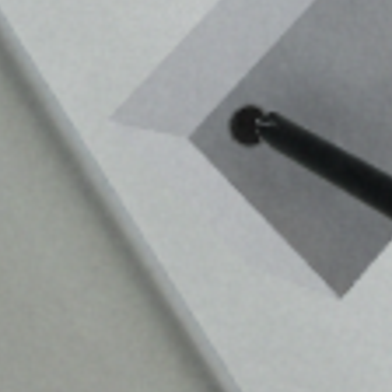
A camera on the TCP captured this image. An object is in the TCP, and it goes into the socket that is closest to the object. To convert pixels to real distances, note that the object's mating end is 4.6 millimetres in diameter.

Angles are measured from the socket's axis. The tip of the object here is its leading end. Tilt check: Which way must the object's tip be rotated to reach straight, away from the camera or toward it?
The tip must be rotated 5° away from the camera.
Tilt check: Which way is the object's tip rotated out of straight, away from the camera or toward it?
The tip is rotated 5° toward the camera.
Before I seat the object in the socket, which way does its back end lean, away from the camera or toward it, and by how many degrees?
Away from the camera, by 5 degrees.
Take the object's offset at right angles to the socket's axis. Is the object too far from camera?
No
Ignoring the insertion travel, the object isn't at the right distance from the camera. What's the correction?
Move it farther from the camera.
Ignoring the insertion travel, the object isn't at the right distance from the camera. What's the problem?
It's too close to the camera.
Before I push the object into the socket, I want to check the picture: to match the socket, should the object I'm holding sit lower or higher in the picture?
lower
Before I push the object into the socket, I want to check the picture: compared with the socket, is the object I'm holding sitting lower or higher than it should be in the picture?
higher
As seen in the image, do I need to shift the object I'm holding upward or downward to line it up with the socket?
downward
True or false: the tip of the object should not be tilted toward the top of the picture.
True
